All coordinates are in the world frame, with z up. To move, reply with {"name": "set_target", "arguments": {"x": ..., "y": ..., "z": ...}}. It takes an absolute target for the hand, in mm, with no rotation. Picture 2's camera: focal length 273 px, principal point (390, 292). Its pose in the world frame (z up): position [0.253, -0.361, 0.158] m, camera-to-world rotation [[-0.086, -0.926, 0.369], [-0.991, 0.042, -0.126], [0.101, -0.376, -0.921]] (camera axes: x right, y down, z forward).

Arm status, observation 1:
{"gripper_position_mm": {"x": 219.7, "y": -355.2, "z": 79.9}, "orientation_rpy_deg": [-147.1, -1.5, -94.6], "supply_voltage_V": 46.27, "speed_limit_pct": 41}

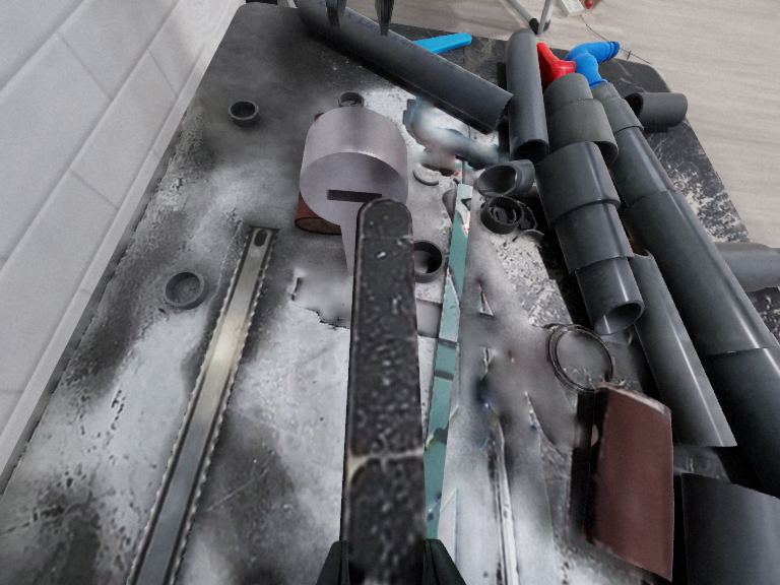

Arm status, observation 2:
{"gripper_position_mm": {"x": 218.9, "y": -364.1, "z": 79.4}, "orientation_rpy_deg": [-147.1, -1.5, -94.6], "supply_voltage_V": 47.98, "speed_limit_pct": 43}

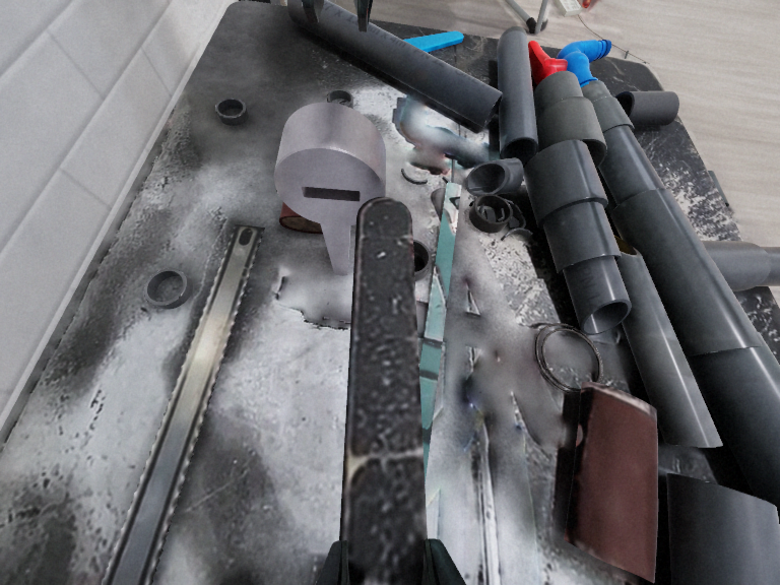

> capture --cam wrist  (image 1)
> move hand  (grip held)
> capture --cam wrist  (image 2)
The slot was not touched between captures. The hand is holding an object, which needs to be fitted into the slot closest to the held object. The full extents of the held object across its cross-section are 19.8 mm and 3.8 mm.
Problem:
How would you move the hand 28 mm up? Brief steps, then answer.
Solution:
Now at {"x": 218.9, "y": -364.1, "z": 79.4}
Move by {"x": 0.0, "y": 0.0, "z": 28.0}
x: 218.9 + 0.0 = 218.9
y: -364.1 + 0.0 = -364.1
z: 79.4 + 28.0 = 107.4
So: {"name": "set_target", "arguments": {"x": 218.9, "y": -364.1, "z": 107.4}}
